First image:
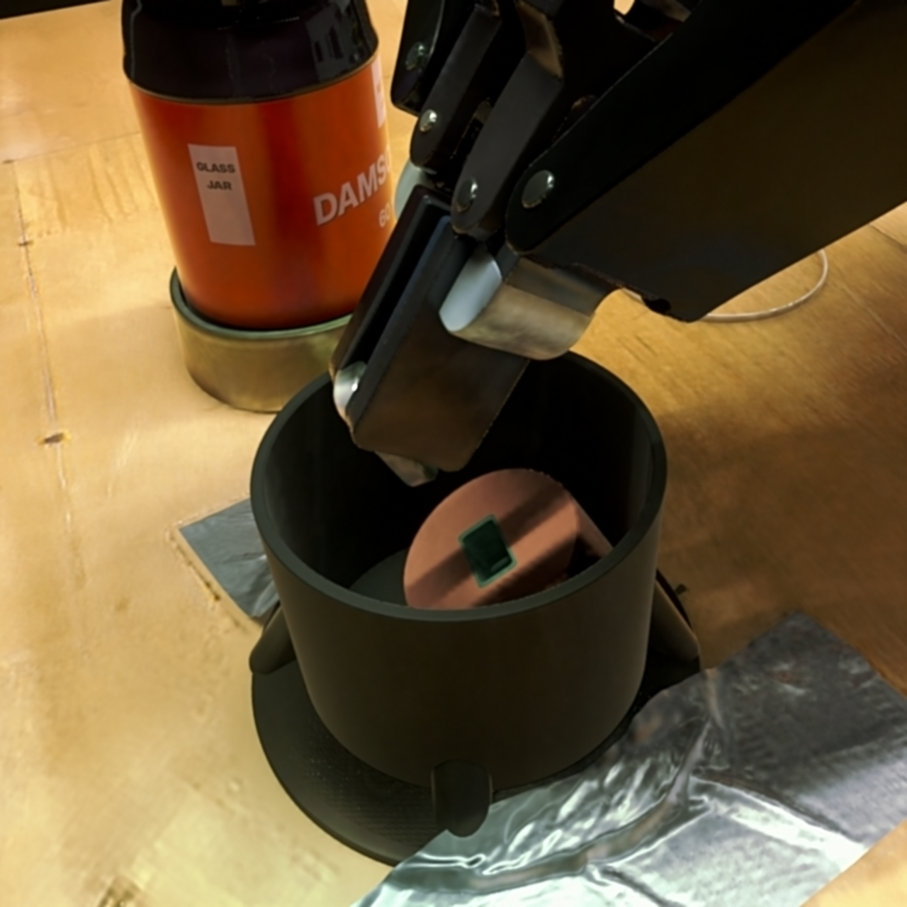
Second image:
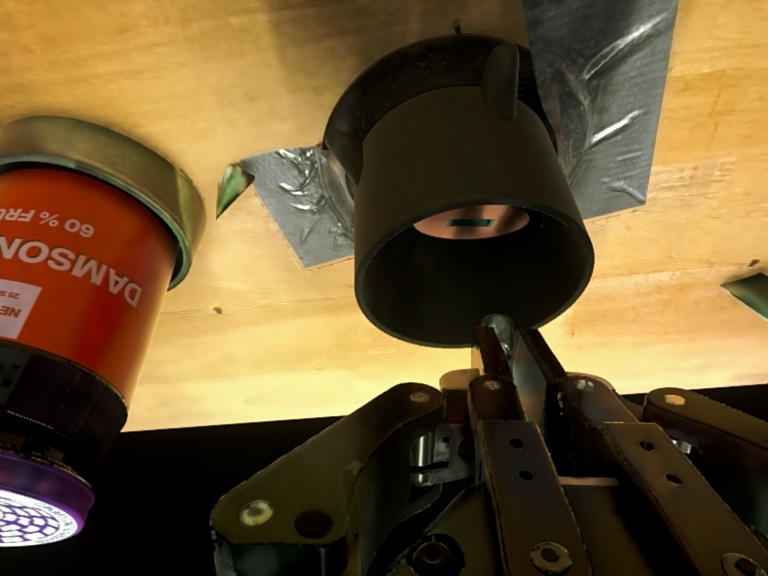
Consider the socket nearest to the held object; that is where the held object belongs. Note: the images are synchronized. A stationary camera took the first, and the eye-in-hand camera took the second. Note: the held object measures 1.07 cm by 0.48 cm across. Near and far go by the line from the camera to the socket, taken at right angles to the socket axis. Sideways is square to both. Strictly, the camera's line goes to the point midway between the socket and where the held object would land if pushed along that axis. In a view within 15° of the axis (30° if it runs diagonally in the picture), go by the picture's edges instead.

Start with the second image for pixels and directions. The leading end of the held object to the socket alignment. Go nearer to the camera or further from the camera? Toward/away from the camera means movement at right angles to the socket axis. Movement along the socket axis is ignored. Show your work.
The second image: leading end at [497, 314], socket at [470, 222]
The first image: leading end at [428, 468], socket at [486, 550]
Let g be the gap along the axis, d the offset away from the second image's camera, and s the offset to the right in the second image
s ≈ 8.3 mm
In the second image it looks 31.5 mm out along the axis: 0.95 g + 0.31 d - 0.01 s = 31.5
In the first image it looks 2.7 mm across the axis (right is positive): -1.0 d - 0.06 s = 2.7
Solving: g = 34.3 mm, d = -3.2 mm
Final answer: Further
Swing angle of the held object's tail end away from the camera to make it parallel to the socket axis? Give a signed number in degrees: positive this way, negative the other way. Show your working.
If it were straight, the held object would be seen about 82° from end-on
It's seen about 82° from end-on
Its tail end leans 82 - 82 = 0°
Final answer: 0
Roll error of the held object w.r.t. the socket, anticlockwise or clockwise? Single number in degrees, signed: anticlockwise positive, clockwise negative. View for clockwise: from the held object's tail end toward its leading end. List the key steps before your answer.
Across its leading end, its midline runs from [485, 313] to [508, 315]
Matched to the socket, that would run from [483, 314] to [510, 315]
So it's rolled about 22° clockwise
Final answer: -22
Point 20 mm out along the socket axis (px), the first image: [437, 498]
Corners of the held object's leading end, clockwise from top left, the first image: [418, 453], [441, 445], [438, 484], [415, 491]
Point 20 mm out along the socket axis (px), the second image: [471, 276]
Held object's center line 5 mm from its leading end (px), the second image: [497, 329]
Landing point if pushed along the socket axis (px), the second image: [493, 218]
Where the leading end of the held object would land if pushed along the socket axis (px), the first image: [517, 562]
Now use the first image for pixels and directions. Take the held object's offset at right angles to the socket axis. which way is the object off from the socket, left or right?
right
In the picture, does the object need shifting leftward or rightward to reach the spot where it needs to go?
It needs shifting leftward.
